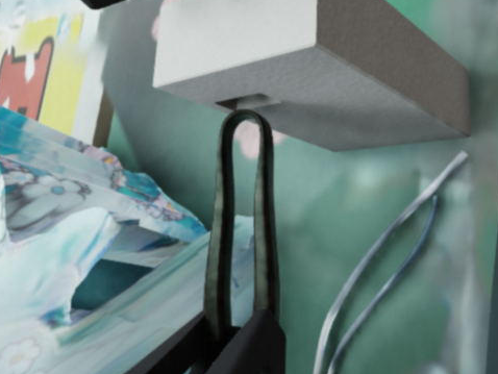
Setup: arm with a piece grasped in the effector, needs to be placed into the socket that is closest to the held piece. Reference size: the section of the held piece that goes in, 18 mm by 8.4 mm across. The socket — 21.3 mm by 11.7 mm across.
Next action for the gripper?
Turn the piece 18 degrees counterclockwise, as seen from its tail end. Then slide it straight in.

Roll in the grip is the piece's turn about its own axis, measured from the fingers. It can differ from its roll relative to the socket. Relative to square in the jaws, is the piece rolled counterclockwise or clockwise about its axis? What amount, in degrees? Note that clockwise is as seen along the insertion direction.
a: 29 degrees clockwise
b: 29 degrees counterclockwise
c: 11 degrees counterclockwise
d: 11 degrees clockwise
d

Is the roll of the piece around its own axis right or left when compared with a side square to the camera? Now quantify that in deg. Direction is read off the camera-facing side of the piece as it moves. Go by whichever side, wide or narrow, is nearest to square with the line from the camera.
Left, 24 degrees

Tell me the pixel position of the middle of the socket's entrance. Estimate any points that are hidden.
(247, 102)

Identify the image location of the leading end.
(246, 111)

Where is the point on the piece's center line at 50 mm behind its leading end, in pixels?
(242, 264)

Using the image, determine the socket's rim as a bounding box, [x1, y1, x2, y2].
[212, 92, 282, 111]

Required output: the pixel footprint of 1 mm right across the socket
3.0

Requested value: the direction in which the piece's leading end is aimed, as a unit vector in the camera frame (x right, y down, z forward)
[0.02, -0.97, 0.22]

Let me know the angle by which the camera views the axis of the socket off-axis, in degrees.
73 degrees

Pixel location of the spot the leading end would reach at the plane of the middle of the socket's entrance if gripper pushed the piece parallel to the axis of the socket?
(247, 102)

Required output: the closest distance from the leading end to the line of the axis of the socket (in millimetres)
0 mm

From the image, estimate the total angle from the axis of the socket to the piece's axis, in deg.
3 degrees
